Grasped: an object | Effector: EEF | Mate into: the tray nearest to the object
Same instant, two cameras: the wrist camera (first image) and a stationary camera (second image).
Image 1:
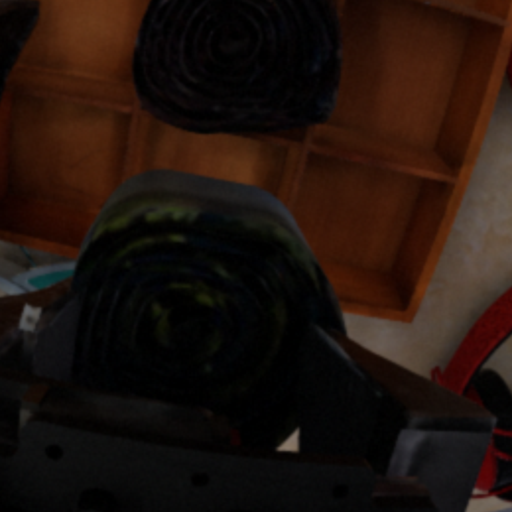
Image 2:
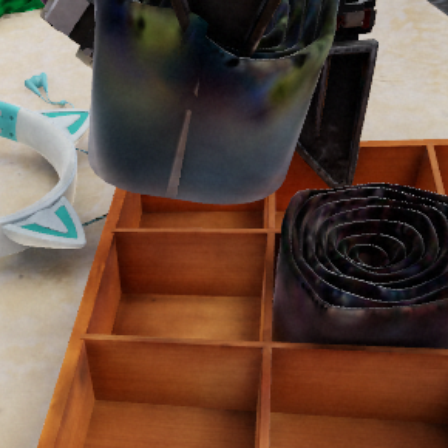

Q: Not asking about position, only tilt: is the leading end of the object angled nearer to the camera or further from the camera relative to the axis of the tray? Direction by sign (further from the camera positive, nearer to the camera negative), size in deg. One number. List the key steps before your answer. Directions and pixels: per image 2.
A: Leading end at (188, 144)
30 mm back along its center line: (202, 74)
If it were straight, that would be at (187, 72)
The difference has a component of 2.4 px nearer to the camera
At about 1.15 px/mm, that's 2.4 / 1.15 = 2.1 mm
Its back end leans asin(2.1 / 30) = 4° that way, so its leading end points further from the camera
Final answer: 4
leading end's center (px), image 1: (195, 276)
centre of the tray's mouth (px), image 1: (205, 207)
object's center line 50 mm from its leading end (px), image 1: (193, 335)
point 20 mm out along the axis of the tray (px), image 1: (201, 224)
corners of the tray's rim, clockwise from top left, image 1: (138, 115), (302, 148), (264, 288), (118, 258)
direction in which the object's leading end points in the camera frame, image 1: [-0.03, -0.20, 0.98]
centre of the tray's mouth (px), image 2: (180, 281)
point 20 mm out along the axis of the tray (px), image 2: (179, 249)
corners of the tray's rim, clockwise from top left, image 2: (113, 232), (267, 232), (264, 342), (84, 334)
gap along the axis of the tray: 74.5 mm
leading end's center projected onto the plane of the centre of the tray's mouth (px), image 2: (190, 282)
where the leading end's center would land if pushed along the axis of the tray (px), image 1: (208, 198)

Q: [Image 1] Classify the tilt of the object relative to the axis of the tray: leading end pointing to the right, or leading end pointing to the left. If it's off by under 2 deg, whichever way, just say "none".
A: left
